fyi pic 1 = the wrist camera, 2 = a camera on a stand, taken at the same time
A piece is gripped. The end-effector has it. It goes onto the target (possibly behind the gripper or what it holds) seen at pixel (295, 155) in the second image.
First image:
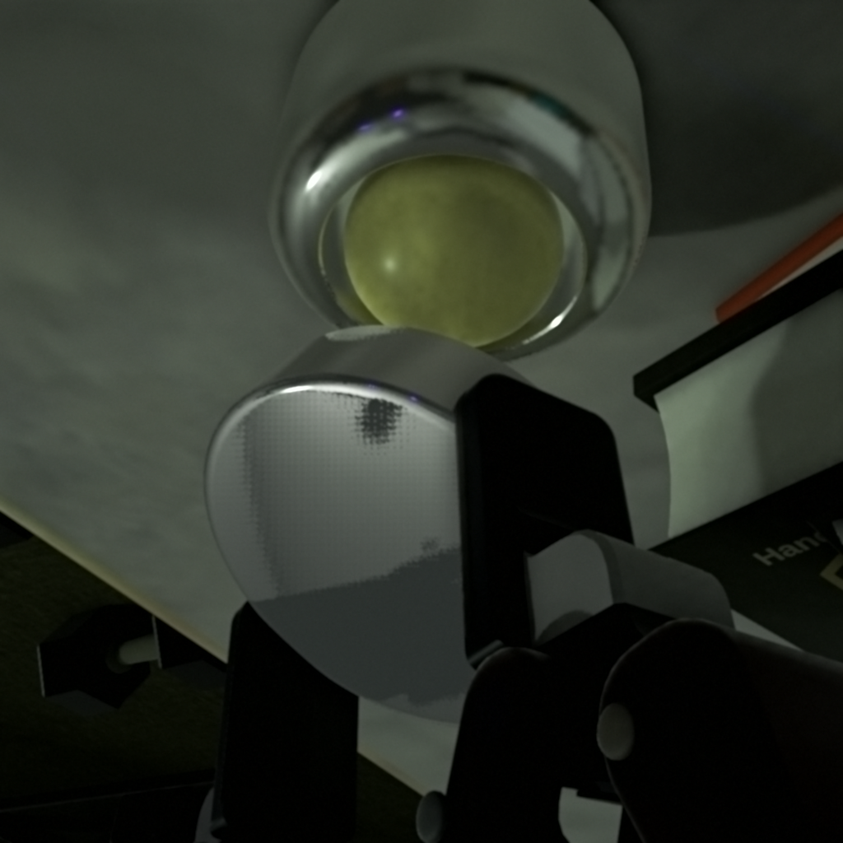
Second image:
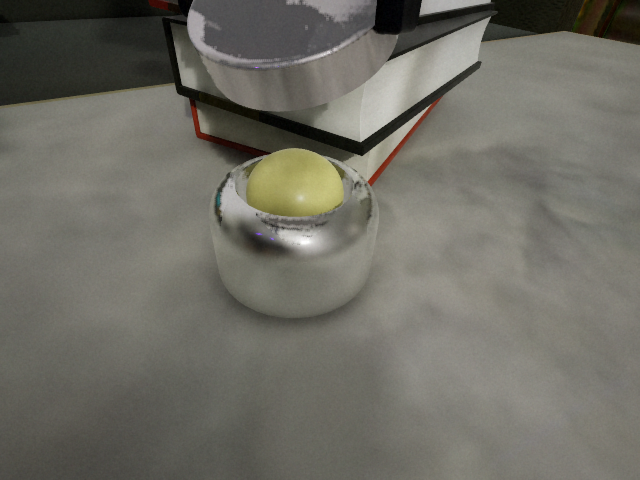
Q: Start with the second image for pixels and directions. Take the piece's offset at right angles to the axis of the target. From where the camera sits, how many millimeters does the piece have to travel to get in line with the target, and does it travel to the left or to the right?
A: 1.6 mm, to the left

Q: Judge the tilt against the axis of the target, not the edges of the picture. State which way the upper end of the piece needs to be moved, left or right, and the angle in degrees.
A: Right, 14 degrees

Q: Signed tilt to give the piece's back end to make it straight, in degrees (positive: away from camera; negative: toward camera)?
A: +23°

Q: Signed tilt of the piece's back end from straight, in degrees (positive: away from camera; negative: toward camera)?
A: -23°

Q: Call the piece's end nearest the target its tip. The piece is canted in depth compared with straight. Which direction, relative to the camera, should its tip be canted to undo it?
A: Toward the camera
